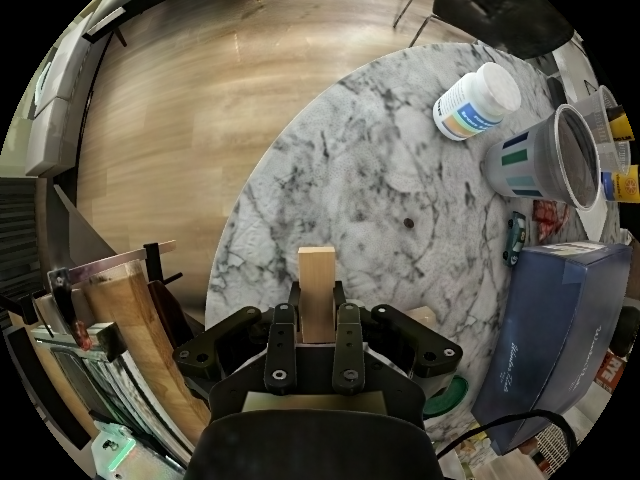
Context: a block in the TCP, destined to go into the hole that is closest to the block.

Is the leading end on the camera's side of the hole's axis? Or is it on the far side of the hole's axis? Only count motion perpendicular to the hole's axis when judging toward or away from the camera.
Far side

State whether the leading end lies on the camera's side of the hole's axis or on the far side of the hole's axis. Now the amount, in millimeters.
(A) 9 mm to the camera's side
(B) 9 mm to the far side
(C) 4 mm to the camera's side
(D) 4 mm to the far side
B

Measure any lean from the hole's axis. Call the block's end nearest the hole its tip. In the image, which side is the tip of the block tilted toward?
Right

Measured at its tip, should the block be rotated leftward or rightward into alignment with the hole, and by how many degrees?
Leftward, 3°

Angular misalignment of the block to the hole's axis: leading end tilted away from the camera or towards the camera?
Away

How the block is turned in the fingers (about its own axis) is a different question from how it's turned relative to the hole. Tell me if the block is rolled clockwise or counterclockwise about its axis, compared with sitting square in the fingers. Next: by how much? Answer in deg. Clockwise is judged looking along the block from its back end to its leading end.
Counterclockwise, 1 deg

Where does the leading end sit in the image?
(318, 337)

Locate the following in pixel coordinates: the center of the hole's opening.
(318, 349)

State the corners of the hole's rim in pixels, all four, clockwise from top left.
(302, 343), (334, 344), (335, 355), (300, 354)

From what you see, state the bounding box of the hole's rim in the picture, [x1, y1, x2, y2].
[300, 343, 335, 355]

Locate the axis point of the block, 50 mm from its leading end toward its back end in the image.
(317, 282)

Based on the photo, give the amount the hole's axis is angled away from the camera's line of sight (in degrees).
55 deg

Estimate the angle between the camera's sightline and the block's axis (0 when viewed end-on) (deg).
53 deg

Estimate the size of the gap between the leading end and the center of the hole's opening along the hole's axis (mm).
6 mm

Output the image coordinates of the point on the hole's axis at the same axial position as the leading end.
(318, 343)

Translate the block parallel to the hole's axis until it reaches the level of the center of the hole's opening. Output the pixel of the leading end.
(318, 343)

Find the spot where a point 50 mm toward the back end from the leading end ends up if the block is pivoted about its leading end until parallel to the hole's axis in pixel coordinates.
(321, 281)
